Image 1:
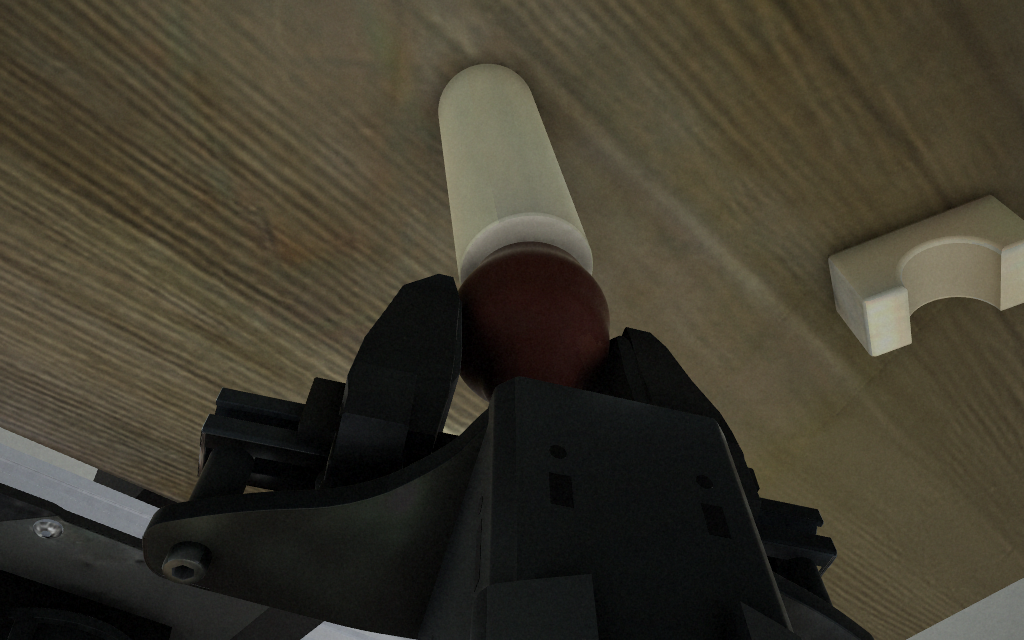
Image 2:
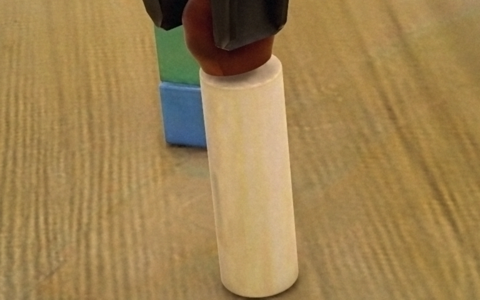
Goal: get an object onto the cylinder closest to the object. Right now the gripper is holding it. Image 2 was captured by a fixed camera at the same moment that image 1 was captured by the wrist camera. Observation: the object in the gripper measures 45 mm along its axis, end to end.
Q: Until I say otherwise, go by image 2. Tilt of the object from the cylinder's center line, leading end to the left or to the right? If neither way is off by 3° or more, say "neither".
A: right
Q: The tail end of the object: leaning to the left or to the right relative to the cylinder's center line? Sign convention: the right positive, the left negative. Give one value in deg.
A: -7
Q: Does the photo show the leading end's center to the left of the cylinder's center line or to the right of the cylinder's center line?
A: left
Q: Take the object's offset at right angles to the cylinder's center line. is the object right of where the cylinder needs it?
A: no
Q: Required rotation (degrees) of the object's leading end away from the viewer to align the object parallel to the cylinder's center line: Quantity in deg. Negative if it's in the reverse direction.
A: 4
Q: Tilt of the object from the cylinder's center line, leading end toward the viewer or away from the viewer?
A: toward
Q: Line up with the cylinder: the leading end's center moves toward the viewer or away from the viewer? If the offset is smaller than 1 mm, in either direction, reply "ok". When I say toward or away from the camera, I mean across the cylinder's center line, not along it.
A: away
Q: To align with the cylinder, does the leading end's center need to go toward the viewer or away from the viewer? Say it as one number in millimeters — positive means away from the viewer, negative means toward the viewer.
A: 1.4
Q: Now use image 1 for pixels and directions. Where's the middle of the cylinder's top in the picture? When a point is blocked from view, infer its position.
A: (527, 274)
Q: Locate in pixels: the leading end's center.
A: (529, 290)
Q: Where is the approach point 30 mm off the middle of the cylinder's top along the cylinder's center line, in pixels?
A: (549, 365)
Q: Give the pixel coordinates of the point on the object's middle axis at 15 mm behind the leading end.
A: (530, 336)
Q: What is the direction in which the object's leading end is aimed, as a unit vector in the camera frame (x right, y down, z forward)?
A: [0.01, -0.63, 0.78]
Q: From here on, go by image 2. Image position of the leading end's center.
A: (236, 60)
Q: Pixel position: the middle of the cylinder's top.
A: (240, 67)
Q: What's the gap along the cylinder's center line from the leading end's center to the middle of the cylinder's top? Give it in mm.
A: 3.5 mm
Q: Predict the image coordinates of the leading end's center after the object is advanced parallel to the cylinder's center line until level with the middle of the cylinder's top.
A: (237, 69)
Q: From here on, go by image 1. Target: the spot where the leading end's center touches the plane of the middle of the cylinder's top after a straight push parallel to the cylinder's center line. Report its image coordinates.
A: (527, 281)
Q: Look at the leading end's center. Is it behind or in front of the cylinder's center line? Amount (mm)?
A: 1.7 mm behind
